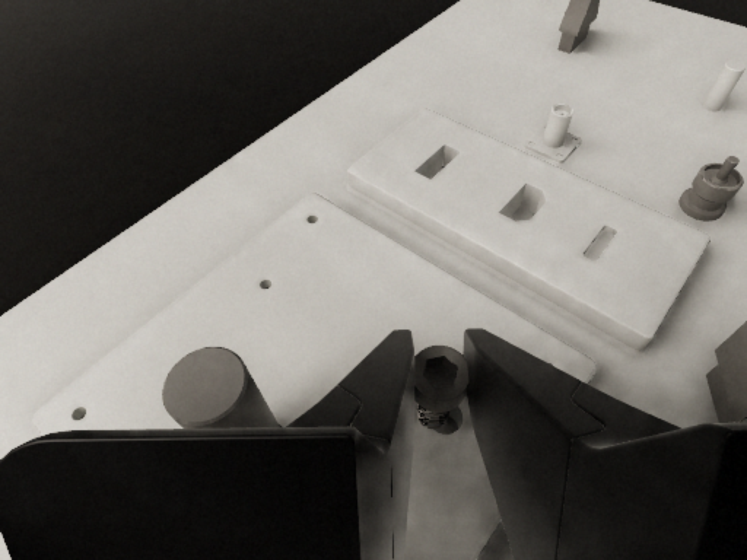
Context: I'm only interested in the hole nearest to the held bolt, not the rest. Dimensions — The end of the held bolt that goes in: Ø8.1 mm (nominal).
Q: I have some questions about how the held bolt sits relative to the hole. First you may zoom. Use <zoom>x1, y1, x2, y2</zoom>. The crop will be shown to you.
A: <zoom>360, 310, 510, 460</zoom>
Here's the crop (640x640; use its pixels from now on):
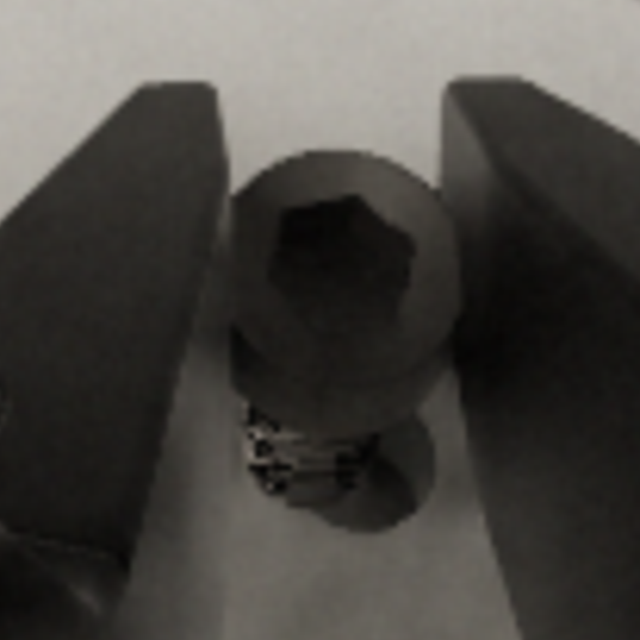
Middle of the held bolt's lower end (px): (306, 442)
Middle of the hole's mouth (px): (361, 456)
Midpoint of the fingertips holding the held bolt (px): (308, 178)
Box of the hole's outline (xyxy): [288, 387, 434, 529]
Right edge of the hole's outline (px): (434, 473)
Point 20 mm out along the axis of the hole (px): (389, 318)
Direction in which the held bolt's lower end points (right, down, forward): [0.04, 0.54, 0.84]
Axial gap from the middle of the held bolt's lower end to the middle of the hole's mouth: 0.9 mm
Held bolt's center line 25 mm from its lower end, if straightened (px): (332, 260)
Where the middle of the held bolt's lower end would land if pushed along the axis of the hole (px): (305, 447)
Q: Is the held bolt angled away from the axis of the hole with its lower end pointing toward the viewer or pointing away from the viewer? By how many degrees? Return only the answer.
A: Away, 3.2 degrees
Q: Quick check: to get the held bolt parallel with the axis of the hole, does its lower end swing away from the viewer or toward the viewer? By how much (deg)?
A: Toward, 3.2 degrees
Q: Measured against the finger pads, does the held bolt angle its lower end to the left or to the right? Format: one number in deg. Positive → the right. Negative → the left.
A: 0.0
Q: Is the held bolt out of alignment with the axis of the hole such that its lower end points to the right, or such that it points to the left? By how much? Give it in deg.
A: Left, 1.0 degrees
